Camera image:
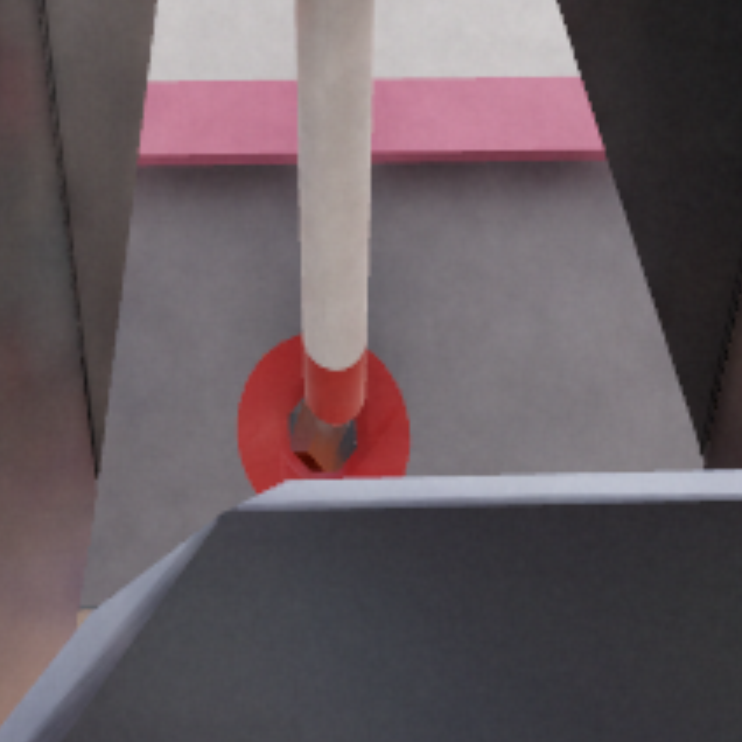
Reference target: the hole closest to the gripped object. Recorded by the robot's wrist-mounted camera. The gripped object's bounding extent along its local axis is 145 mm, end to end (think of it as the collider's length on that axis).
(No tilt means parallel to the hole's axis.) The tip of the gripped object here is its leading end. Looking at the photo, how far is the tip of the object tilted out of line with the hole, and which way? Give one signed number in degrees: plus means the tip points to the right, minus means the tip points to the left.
4°

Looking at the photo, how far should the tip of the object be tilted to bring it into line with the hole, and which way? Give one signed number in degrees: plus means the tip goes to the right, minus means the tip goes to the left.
-4°

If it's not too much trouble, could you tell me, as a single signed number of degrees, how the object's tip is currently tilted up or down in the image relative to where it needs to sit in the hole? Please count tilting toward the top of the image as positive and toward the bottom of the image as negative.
-15°

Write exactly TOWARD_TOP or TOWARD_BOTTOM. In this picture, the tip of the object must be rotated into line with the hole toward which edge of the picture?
TOWARD_TOP

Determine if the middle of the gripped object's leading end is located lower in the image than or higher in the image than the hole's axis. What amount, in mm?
0 mm
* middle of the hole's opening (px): (323, 429)
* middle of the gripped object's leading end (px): (334, 407)

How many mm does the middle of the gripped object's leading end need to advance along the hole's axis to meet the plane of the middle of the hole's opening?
Hard to tell when looking along the axis: probably 2 to 26 mm. A side view would help.
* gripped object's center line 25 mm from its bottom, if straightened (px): (353, 366)
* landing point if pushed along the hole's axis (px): (322, 433)
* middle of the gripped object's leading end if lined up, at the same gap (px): (335, 403)
